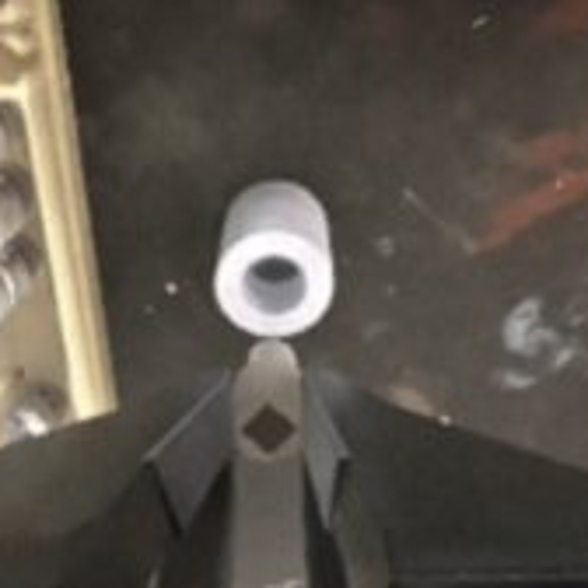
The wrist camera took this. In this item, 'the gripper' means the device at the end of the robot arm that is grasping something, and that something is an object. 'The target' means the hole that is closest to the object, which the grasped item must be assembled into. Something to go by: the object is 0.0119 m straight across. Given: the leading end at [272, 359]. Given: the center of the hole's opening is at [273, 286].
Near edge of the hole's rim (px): [275, 255]
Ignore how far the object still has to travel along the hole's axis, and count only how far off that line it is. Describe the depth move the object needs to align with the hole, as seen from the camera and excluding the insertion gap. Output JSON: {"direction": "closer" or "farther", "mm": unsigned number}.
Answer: {"direction": "closer", "mm": 6.0}
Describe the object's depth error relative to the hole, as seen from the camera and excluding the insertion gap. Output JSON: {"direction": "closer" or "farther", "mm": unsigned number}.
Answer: {"direction": "farther", "mm": 6.0}
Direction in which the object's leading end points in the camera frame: [-0.02, -0.39, 0.92]
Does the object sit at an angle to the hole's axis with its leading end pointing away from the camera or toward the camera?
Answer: Away
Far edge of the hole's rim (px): [272, 315]
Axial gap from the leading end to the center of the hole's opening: 18.1 mm
